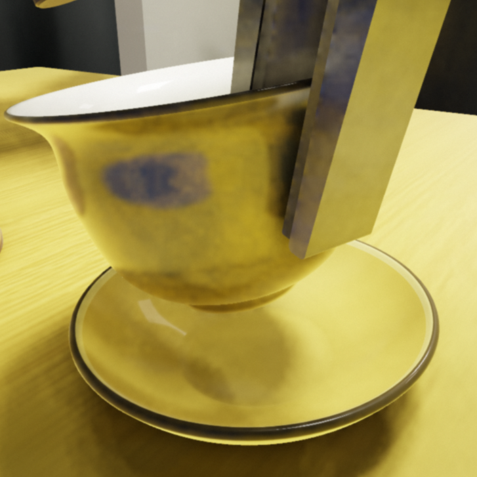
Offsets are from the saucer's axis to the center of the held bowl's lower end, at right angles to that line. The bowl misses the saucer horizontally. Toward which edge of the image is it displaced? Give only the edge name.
left
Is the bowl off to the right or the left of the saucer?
It's off to the left.
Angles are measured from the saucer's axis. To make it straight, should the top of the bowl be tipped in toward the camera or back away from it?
It should be tipped 2 degrees in toward the camera.
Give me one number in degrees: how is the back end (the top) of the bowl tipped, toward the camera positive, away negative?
-2°
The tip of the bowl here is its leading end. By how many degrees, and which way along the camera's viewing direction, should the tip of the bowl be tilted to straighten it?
2° away from the camera
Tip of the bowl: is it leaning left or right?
Right.
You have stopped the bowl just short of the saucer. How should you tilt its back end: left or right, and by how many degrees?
Right, 7°
